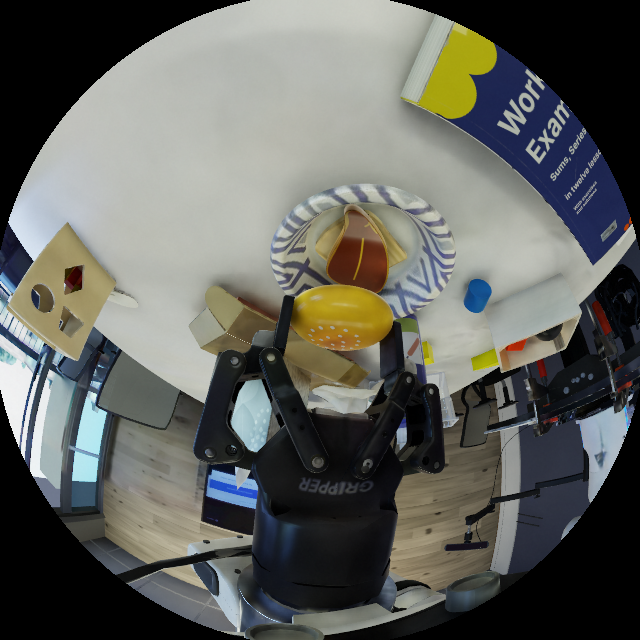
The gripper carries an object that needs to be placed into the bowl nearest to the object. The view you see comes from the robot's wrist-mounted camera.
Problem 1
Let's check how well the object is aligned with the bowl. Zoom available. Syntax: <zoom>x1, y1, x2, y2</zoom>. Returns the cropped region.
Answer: <zoom>120, 50, 510, 440</zoom>
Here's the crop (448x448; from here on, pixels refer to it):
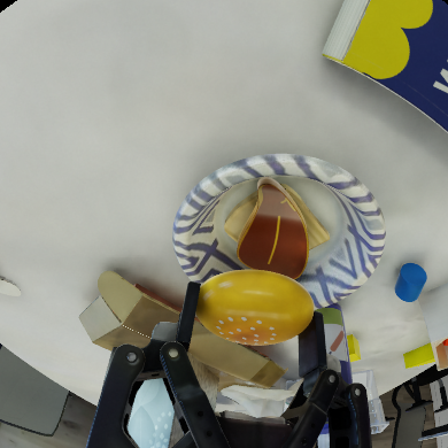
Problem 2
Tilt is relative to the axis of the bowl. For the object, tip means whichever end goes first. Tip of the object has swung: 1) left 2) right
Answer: 2
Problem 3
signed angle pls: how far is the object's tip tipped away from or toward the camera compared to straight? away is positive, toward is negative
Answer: -3°
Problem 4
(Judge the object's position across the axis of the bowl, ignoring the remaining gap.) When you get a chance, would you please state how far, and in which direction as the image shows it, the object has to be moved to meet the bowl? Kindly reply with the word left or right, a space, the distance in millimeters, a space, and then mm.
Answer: right 17.2 mm
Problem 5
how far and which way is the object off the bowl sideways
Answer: 17.2 mm left
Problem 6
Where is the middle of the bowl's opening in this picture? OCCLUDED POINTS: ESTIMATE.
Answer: (280,258)
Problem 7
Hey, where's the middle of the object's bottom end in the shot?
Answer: (254,303)
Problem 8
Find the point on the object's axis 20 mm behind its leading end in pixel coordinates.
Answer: (251,333)
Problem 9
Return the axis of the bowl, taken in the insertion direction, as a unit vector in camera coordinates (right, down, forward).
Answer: [0.08, -0.84, 0.53]
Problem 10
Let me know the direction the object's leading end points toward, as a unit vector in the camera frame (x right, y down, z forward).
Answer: [0.11, -0.87, 0.48]
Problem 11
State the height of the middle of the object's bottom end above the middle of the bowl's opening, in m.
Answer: 0.0370 m
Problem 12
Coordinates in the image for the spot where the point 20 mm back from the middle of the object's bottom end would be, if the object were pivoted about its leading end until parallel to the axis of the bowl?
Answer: (253,332)
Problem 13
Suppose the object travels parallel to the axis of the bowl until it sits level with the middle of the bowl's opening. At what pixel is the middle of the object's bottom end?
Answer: (255,259)
